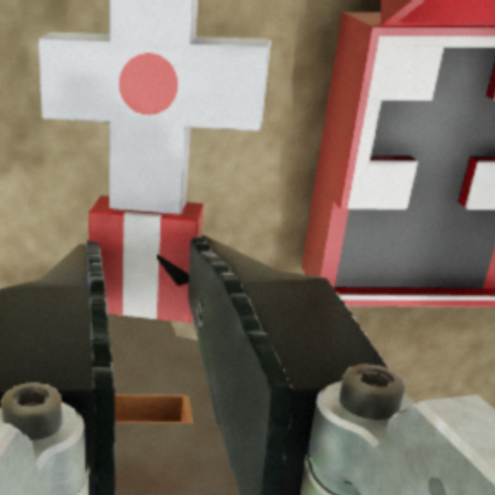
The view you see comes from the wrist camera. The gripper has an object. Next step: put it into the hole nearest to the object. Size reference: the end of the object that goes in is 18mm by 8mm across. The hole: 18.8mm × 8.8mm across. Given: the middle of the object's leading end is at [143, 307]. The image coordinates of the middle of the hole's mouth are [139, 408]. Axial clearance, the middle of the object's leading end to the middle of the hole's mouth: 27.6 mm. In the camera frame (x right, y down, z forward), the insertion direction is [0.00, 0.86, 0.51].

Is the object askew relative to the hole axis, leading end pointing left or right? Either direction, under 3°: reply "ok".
ok
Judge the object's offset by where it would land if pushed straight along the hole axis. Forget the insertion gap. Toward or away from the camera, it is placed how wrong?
Too much toward the camera
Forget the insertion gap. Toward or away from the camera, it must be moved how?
Away from the camera
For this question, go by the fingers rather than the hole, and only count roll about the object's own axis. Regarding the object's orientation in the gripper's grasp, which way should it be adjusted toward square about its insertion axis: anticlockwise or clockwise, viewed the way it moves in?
Anticlockwise
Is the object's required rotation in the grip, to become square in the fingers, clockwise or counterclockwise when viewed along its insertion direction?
Counterclockwise
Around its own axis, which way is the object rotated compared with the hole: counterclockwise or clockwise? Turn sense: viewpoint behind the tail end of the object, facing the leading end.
Clockwise
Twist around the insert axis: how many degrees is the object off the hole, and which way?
13.5°, clockwise
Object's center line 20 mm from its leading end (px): [147, 200]
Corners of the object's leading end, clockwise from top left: [100, 291], [197, 302], [191, 324], [89, 312]
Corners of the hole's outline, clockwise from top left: [94, 395], [183, 396], [187, 421], [93, 420]
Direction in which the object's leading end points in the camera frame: [0.01, 0.85, 0.52]
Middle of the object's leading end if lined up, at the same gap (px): [144, 288]
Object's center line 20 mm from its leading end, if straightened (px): [148, 200]
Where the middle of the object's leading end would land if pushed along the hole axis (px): [138, 430]
